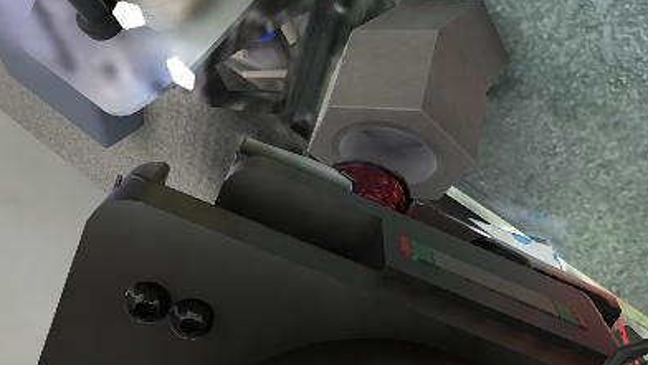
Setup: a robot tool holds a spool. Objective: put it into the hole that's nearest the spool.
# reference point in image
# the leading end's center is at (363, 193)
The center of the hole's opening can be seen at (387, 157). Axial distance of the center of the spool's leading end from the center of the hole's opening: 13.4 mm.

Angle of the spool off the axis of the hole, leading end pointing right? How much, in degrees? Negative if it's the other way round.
-1
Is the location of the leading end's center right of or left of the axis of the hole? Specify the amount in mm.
4.6 mm left
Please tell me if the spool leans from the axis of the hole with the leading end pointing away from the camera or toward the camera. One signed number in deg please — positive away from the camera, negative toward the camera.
13
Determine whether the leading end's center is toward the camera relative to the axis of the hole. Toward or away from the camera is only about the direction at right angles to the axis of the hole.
no
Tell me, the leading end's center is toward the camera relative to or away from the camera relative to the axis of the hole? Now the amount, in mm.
2.9 mm away
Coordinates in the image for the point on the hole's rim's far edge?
(380, 182)
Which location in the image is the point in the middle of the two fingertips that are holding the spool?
(360, 207)
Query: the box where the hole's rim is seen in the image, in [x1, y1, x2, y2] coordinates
[339, 126, 436, 184]
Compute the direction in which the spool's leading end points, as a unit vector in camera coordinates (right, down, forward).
[0.16, -0.69, 0.71]
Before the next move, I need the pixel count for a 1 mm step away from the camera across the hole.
1.7
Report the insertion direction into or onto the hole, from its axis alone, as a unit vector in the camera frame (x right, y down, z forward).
[0.22, -0.82, 0.52]
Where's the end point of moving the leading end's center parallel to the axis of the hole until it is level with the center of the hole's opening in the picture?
(372, 158)
